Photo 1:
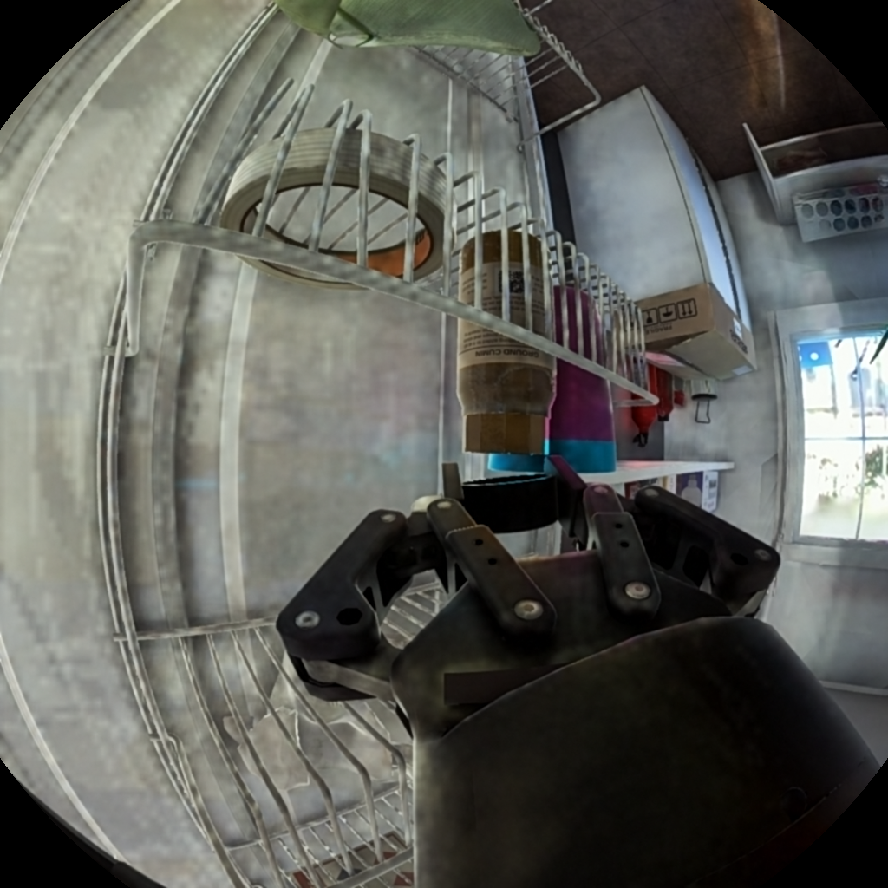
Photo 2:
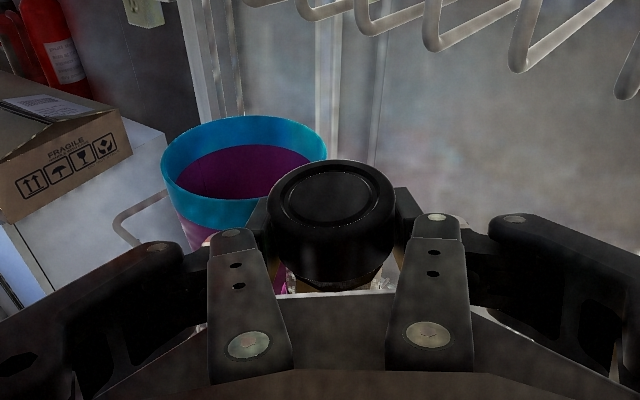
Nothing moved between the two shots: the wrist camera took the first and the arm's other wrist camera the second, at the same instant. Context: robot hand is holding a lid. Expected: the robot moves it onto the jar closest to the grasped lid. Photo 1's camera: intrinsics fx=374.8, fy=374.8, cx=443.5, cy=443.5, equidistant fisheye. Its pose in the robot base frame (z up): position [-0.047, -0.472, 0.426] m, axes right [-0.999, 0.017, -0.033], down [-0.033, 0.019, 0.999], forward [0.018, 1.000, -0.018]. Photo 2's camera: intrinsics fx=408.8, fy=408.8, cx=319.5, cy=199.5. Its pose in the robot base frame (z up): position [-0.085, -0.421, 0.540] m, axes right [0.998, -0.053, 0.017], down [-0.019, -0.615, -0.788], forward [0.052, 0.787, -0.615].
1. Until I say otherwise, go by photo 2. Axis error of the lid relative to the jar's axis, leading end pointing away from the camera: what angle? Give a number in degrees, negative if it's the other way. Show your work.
Leading end at (334, 235)
10 mm back along its center line: (332, 215)
If it were straight, that would be at (335, 214)
The difference has a component of 0.7 px nearer to the camera
At about 1.83 px/mm, that's 0.7 / 1.83 = 0.4 mm
Its back end leans asin(0.4 / 10) = 2° that way, so its leading end points further from the camera
=> 2
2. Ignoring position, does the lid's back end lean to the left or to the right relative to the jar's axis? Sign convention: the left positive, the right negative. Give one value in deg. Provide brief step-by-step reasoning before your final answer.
Leading end at (334, 235)
10 mm back along its center line: (332, 215)
If it were straight, that would be at (335, 214)
The difference has a component of 3.5 px to the left
At about 2.86 px/mm, that's 3.5 / 2.86 = 1.2 mm
Its back end leans asin(1.2 / 10) = 7° that way, so its leading end points to the right
=> 7
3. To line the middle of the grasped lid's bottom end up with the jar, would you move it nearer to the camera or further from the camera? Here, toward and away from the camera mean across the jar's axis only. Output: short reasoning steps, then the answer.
Photo 2: leading end at (334, 235), jar at (333, 252)
Photo 1: leading end at (505, 479), jar at (505, 453)
Let g be the gap along the axis, d the offset away from photo 2's camera, and s the offset to the right in photo 2
s ≈ 0.0 mm
In photo 2 it looks 6.2 mm out along the axis: 0.7 g + 0.71 d = 6.2
In photo 1 it looks 11.0 mm out along the axis: 1.0 g = 11.0
Solving: g = 11.0 mm, d = -2.1 mm
=> further
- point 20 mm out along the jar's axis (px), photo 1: (503, 499)
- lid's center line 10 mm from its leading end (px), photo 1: (507, 502)
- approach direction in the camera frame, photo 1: [0.03, -1.00, 0.02]
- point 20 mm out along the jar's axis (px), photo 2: (335, 213)
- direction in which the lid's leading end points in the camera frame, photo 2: [0.11, 0.77, 0.63]
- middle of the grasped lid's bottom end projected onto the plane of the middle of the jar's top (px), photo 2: (333, 256)
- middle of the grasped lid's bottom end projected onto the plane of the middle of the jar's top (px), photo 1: (506, 454)
